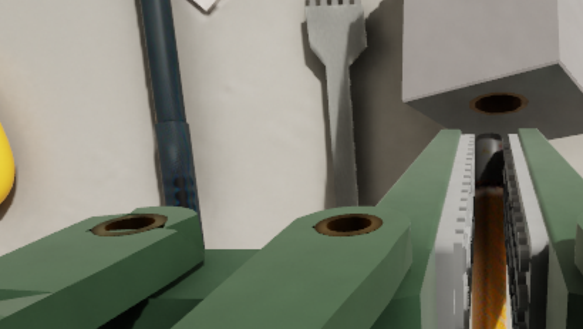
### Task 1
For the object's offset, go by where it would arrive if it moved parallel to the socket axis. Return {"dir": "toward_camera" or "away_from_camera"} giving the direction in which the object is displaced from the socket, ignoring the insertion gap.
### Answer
{"dir": "away_from_camera"}
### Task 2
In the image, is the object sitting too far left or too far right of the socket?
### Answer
Left
